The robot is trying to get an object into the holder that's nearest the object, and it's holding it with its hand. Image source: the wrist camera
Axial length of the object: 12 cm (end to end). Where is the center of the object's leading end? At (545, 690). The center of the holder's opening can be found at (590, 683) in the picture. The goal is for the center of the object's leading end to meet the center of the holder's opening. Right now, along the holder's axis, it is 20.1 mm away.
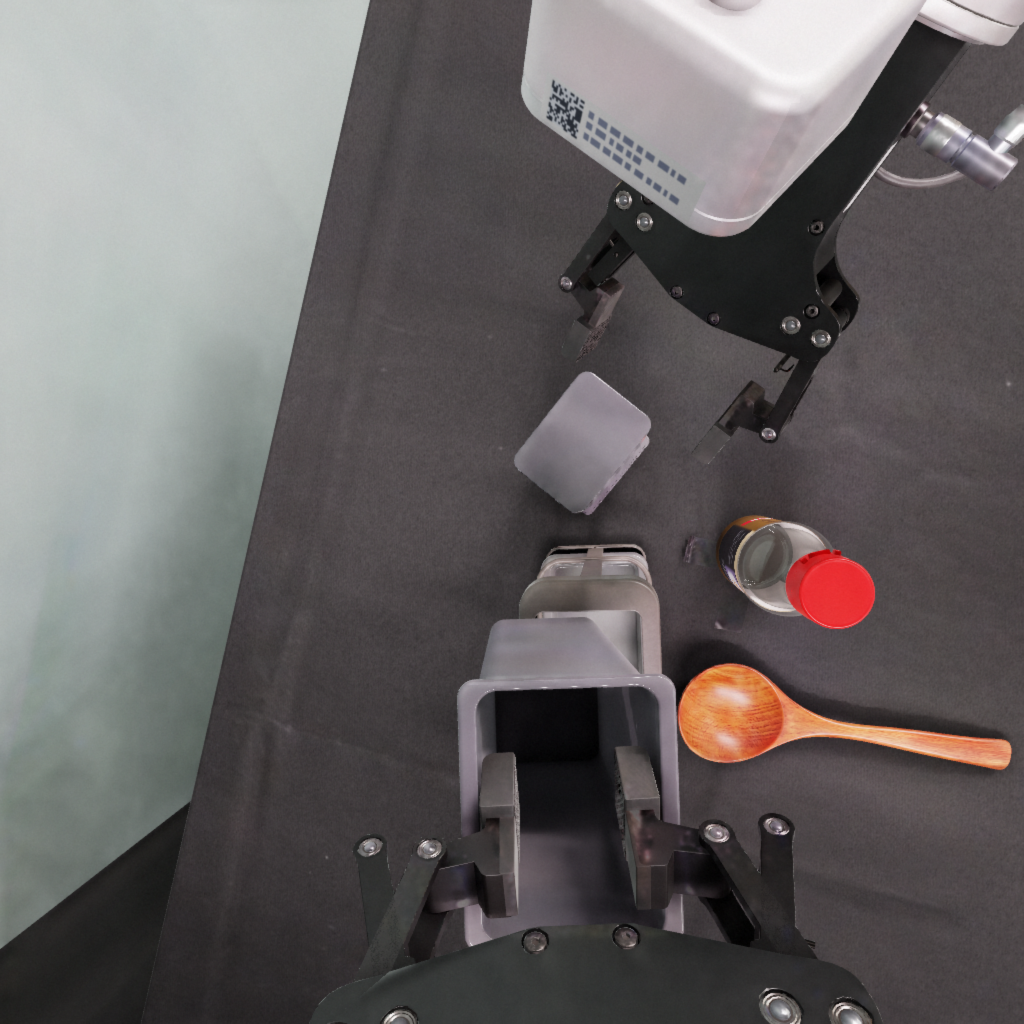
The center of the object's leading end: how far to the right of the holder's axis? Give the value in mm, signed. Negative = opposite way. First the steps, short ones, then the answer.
Leading end at (545, 690), holder at (590, 683)
Gap along the axis ≈ 20.1 mm
Pushed straight in, it lands at (550, 676)
Its miss has a component of 40.4 px to the left
Scale that way ≈ 2.36 px/mm
Offset = 40.4 / 2.36 = 17.1 mm
Answer: -17.1
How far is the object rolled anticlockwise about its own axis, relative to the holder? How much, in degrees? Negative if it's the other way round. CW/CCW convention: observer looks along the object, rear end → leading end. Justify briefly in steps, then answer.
Across its leading end, its midline runs from (492, 692) to (599, 688)
Matched to the holder, that would run from (492, 692) to (599, 688)
So it's rolled about 0°
Answer: 0
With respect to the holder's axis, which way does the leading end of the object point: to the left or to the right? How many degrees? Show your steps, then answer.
Leading end at (545, 690)
50 mm back along its center line: (553, 726)
If it were straight, that would be at (531, 734)
The difference has a component of 19.3 px to the right
At about 3.04 px/mm, that's 19.3 / 3.04 = 6.3 mm
Its rear end leans asin(6.3 / 50) = 7° that way, so its leading end points to the left
Answer: left, 7 deg
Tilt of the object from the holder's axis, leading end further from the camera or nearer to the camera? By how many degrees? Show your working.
Leading end at (545, 690)
50 mm back along its center line: (553, 726)
If it were straight, that would be at (531, 734)
The difference has a component of 11.6 px nearer to the camera
At about 2.95 px/mm, that's 11.6 / 2.95 = 3.9 mm
Its rear end leans asin(3.9 / 50) = 4° that way, so its leading end points further from the camera
Answer: further, 4 deg
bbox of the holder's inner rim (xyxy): [533, 610, 647, 755]
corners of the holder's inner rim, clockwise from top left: (533, 611), (641, 610), (647, 755), (539, 754)
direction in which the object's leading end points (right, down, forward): [0.00, 0.01, 1.00]
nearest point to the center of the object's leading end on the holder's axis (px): (588, 697)
